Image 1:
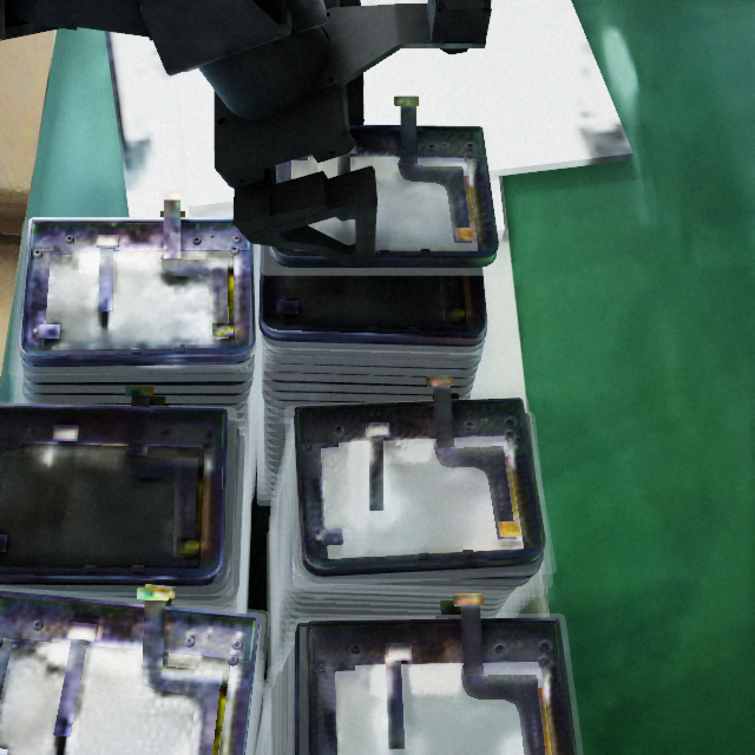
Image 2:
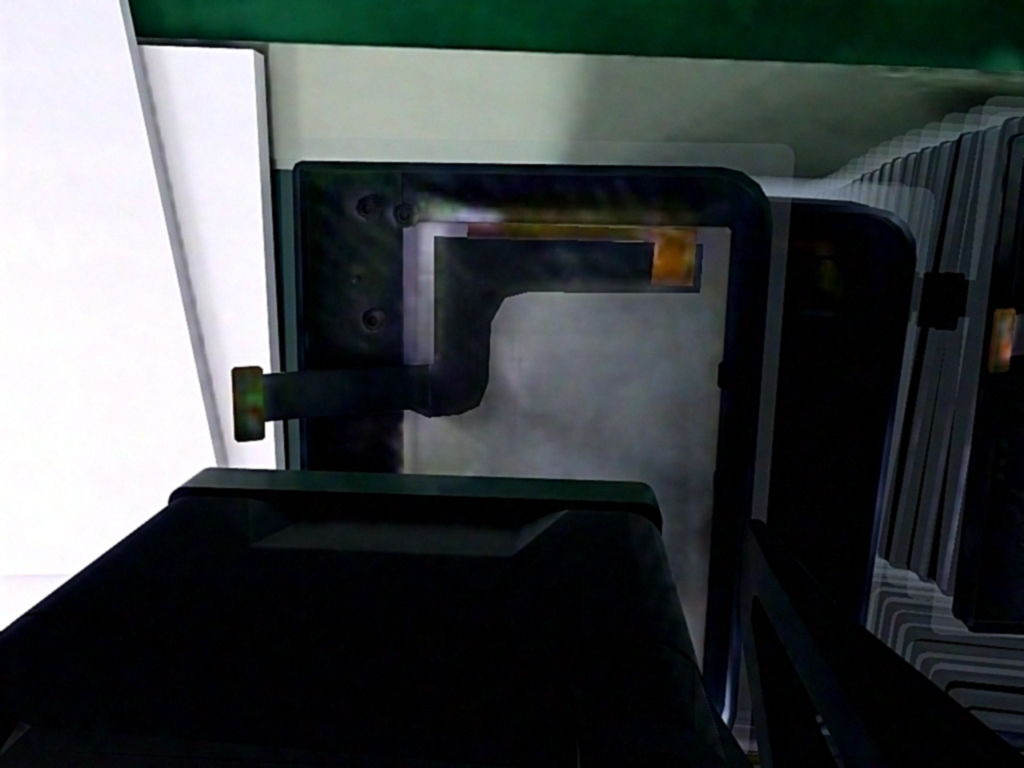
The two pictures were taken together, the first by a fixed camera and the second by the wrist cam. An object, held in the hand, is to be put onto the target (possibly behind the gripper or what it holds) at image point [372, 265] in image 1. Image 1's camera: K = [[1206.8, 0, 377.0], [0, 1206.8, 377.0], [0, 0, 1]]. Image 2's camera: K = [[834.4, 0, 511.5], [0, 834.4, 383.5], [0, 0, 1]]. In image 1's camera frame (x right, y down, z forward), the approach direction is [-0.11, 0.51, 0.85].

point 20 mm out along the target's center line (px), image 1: [376, 242]
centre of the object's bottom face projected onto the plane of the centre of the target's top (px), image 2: [530, 446]
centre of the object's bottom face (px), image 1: [379, 199]
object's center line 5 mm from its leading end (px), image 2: [524, 470]
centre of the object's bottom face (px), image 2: [525, 463]
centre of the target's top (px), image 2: [677, 471]
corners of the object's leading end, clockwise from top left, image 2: [279, 137], [795, 144], [747, 758], [297, 732]
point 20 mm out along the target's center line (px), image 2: [688, 498]
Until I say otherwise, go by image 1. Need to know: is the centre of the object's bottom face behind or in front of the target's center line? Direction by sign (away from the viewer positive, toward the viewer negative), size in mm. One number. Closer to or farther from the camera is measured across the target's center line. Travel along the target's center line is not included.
34
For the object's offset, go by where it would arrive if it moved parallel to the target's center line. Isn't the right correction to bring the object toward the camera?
Yes
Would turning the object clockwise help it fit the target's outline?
Yes.
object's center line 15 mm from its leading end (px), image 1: [382, 181]
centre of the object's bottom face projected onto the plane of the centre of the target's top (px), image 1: [377, 216]
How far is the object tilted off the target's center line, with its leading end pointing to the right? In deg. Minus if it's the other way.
1
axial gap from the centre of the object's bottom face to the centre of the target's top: 15 mm
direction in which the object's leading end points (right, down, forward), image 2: [0.07, -0.18, 0.98]
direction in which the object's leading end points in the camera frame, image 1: [-0.09, 0.49, 0.87]
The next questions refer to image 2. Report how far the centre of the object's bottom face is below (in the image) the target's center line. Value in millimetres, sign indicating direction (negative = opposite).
-5
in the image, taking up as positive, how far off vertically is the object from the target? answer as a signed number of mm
+5 mm
